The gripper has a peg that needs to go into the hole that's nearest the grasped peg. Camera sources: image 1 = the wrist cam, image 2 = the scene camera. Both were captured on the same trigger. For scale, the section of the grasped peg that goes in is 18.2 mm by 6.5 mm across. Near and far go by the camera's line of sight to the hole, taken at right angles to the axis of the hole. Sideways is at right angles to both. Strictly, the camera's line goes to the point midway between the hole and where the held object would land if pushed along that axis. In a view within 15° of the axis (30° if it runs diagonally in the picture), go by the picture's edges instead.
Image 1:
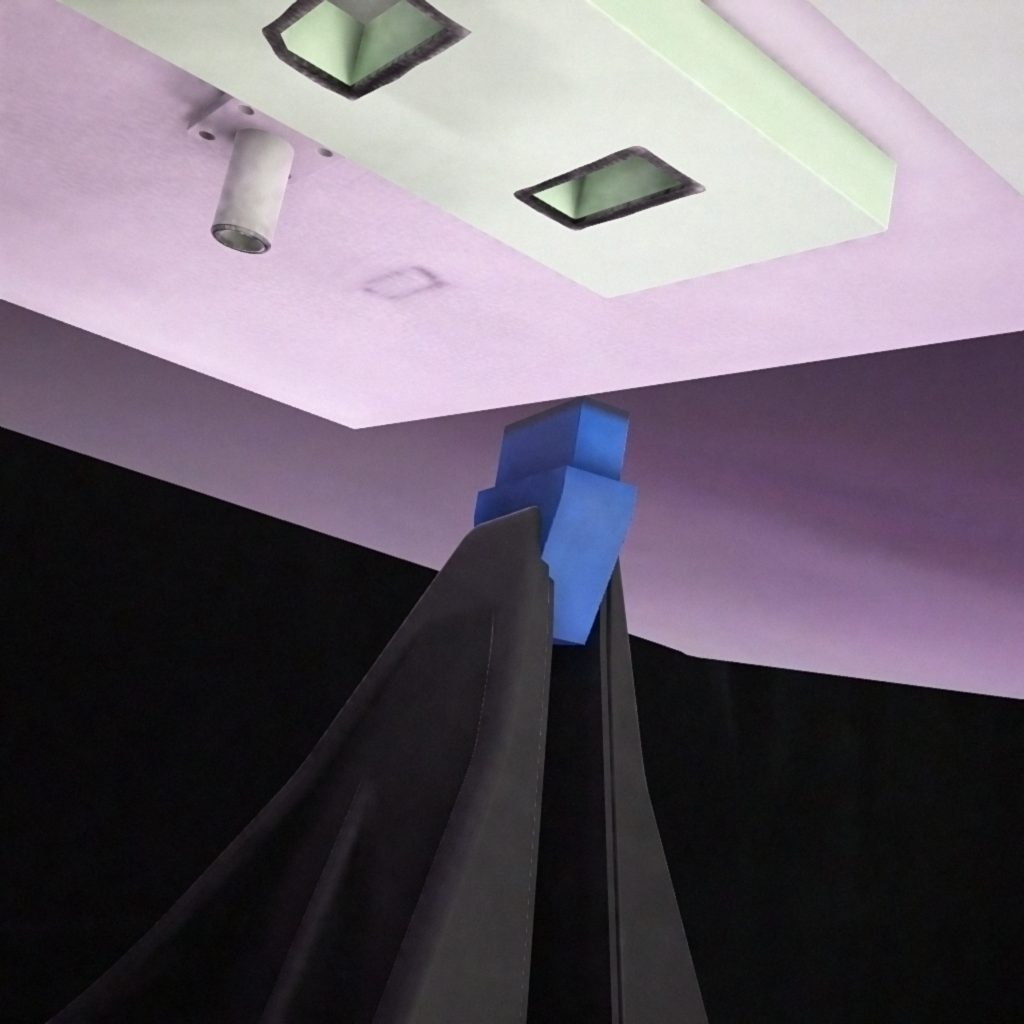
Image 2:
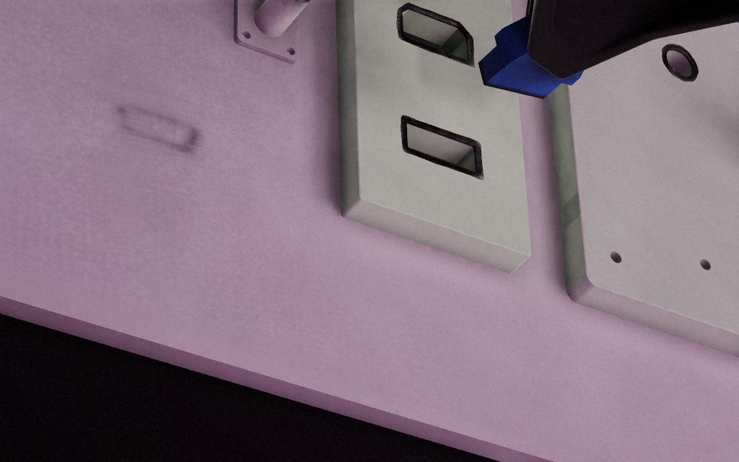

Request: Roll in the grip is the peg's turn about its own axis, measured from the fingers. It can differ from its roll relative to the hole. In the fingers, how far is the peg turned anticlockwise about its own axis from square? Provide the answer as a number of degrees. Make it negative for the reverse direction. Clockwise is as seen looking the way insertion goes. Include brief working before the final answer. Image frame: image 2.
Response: Across its leading end, its midline runs from (508, 69) to (513, 92)
Square in the fingers, that would run from (510, 70) to (511, 91)
So it's rolled about 14° anticlockwise
Answer: 14
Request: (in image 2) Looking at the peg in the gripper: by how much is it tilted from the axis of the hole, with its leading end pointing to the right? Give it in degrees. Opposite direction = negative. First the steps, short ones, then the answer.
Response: Leading end at (510, 80)
10 mm back along its center line: (536, 57)
If it were straight, that would be at (534, 56)
The difference has a component of 1.9 px to the right
At about 4.28 px/mm, that's 1.9 / 4.28 = 0.4 mm
Its tail end leans asin(0.4 / 10) = 2° that way, so its leading end points to the left
Answer: -2
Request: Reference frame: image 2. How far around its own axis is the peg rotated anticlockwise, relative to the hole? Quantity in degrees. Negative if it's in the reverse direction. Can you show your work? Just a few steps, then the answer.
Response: Across its leading end, its midline runs from (508, 69) to (513, 92)
Matched to the hole, that would run from (510, 70) to (511, 91)
So it's rolled about 11° anticlockwise
Answer: 11
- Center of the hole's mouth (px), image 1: (603, 192)
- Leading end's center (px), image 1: (564, 419)
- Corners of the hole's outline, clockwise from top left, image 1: (525, 196), (638, 154), (687, 187), (573, 224)
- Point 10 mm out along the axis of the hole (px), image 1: (589, 267)
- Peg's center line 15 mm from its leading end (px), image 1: (545, 541)
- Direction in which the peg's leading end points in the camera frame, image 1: [0.16, -0.96, 0.22]
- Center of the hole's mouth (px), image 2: (442, 146)
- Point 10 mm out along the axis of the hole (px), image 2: (464, 124)
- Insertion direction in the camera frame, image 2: [-0.52, 0.52, 0.68]
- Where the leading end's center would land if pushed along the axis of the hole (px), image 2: (443, 148)
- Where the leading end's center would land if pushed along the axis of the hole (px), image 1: (608, 192)
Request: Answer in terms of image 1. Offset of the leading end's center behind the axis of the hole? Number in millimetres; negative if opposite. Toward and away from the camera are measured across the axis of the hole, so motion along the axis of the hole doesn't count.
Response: -0.2
